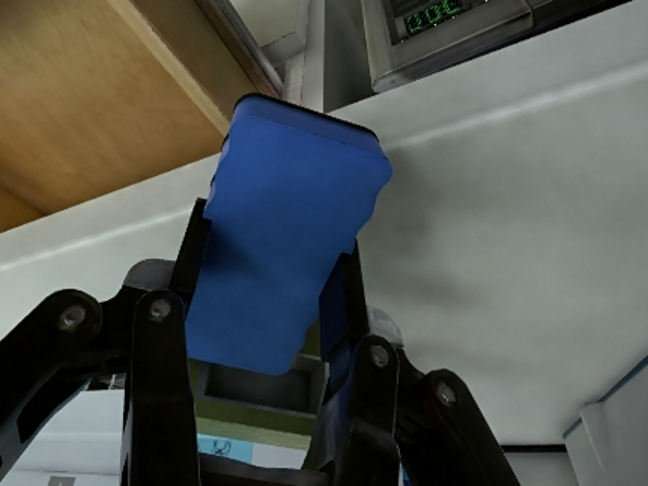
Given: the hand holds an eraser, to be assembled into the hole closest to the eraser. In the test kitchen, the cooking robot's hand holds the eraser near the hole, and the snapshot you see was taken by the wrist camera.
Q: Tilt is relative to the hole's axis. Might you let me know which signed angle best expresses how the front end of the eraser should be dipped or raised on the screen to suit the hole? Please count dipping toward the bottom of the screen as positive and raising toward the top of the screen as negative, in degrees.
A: -20°
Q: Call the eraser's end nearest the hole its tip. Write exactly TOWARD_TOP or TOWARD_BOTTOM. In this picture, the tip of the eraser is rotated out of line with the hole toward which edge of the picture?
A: TOWARD_BOTTOM
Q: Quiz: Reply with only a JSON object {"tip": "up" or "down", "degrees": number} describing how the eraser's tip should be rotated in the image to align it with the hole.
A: {"tip": "up", "degrees": 20}
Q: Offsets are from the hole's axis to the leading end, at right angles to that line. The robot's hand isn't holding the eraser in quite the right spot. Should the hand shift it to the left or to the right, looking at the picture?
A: It should shift it to the right.
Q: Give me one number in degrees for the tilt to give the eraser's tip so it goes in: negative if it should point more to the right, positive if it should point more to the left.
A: -3°
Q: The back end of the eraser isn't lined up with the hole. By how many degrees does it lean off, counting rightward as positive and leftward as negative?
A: +3°
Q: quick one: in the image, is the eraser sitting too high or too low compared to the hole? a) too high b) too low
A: a
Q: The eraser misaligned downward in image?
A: No
